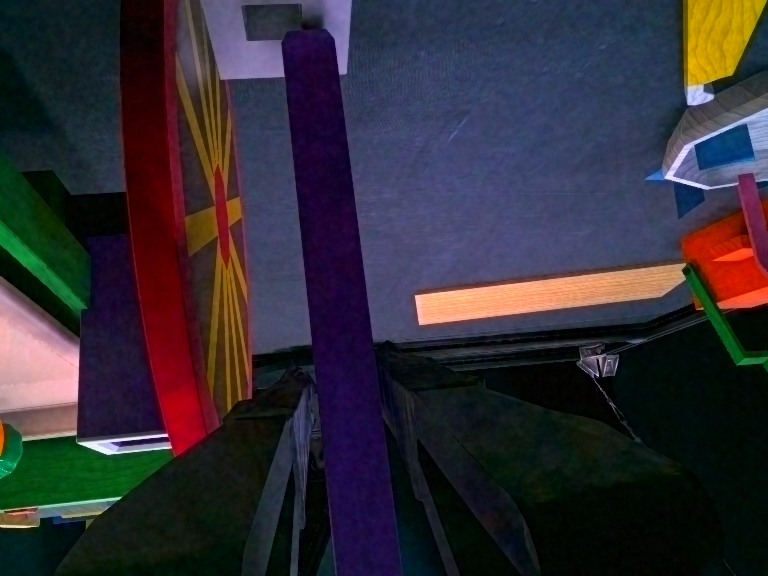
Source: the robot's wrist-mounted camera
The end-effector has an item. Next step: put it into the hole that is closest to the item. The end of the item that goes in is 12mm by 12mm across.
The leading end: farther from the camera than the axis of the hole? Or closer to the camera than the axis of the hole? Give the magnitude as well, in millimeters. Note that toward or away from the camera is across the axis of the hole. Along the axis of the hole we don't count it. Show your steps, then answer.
Leading end at [307, 41], hole at [273, 22]
Gap along the axis ≈ 2.9 mm
Pushed straight in, it lands at [306, 30]
Its miss has a component of 8.9 px farther from the camera
Scale that way ≈ 2.65 px/mm
Offset = 8.9 / 2.65 = 3.4 mm
=> Farther, 3.4 mm
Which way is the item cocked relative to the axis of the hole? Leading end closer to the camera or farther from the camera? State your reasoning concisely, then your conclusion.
Leading end at [307, 41]
50 mm back along its center line: [330, 242]
If it were straight, that would be at [325, 245]
The difference has a component of 2.3 px closer to the camera
At about 1.44 px/mm, that's 2.3 / 1.44 = 1.6 mm
Its rear end leans asin(1.6 / 50) = 2° that way, so its leading end points farther from the camera
=> Farther
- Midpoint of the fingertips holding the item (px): [344, 372]
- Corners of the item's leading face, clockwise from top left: [283, 29], [328, 26], [329, 52], [286, 55]
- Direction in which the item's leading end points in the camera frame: [-0.13, -0.96, 0.27]
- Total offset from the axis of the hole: 8.1 mm
